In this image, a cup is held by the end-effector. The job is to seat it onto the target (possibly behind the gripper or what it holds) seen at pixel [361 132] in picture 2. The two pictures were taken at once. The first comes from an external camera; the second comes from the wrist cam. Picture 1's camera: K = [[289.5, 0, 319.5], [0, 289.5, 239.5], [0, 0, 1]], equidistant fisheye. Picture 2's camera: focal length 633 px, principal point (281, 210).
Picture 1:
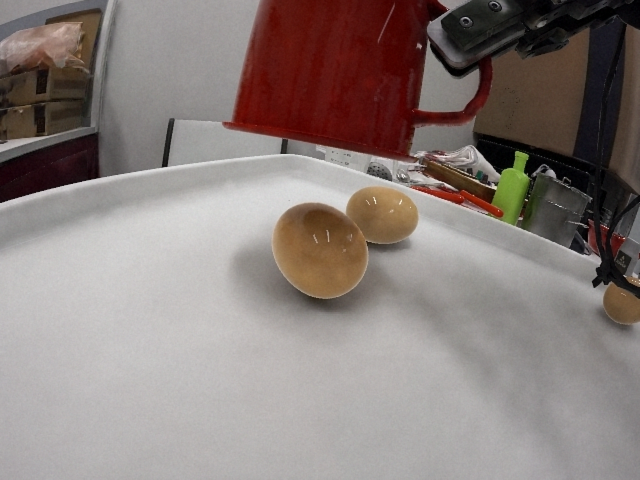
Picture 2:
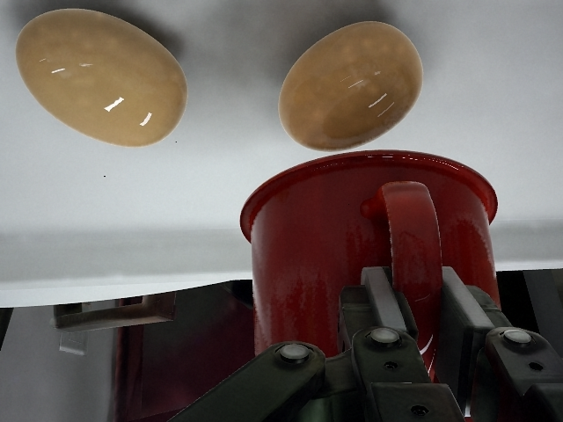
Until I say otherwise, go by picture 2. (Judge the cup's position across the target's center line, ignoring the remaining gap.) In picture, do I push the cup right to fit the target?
Yes
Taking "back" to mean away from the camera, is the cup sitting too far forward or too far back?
too far back
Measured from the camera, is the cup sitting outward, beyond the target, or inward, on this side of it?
Outward
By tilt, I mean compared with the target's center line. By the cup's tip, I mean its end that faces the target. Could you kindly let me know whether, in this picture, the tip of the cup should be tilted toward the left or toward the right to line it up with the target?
The tip should be tilted toward the left.
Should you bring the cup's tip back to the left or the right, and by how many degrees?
The left, 3°
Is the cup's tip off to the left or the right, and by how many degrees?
The right, 3°
